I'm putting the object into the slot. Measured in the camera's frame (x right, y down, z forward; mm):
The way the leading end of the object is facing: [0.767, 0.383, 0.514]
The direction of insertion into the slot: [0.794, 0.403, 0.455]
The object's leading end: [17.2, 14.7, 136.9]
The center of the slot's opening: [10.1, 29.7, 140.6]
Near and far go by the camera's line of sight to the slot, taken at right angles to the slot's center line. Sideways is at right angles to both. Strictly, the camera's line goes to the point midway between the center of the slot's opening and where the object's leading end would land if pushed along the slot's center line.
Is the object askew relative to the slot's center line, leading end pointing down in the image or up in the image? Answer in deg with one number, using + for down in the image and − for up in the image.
-1

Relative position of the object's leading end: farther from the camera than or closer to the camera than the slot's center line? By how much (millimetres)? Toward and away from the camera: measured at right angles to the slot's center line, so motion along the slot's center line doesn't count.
5.0 mm closer

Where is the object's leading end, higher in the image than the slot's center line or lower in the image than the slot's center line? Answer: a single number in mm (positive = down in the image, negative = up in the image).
-16.1

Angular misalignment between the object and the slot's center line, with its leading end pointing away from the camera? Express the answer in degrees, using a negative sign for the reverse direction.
+4
